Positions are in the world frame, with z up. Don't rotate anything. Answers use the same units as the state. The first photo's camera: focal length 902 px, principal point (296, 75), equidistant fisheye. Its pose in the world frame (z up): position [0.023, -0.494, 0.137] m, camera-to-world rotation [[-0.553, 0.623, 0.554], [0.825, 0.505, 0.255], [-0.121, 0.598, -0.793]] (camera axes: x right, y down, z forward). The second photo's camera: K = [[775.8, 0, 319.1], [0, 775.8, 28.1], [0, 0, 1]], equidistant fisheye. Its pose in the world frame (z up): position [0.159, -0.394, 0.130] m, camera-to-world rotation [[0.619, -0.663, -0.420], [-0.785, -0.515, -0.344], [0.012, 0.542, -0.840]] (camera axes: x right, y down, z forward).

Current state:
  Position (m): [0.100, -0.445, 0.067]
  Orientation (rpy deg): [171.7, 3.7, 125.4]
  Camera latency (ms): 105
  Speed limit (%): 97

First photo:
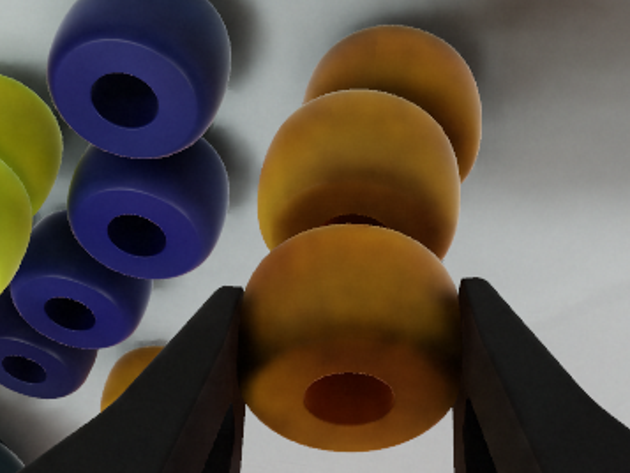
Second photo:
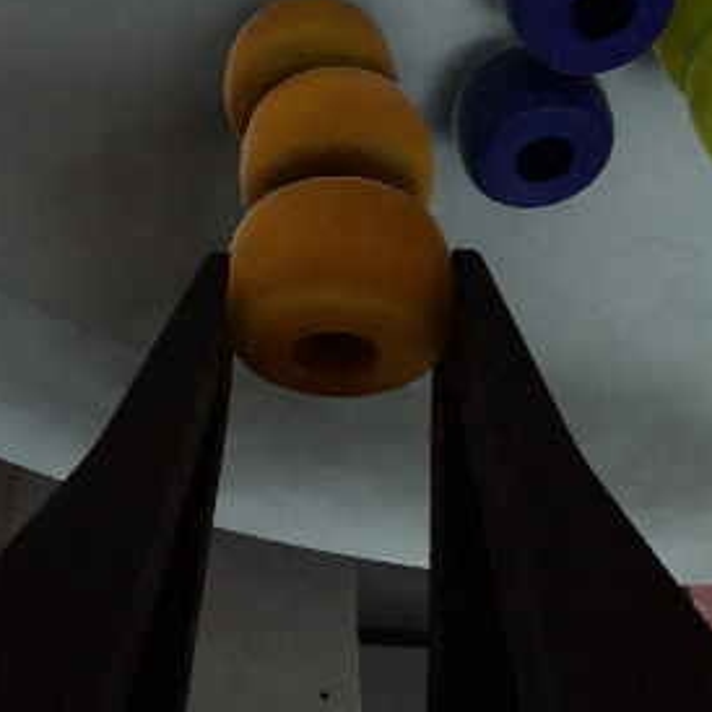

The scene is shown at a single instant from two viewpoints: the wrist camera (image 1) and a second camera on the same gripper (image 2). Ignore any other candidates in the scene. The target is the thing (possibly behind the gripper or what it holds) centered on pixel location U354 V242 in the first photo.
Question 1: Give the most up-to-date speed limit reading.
97%

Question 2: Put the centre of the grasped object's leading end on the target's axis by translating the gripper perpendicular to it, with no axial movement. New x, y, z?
[0.098, -0.446, 0.067]
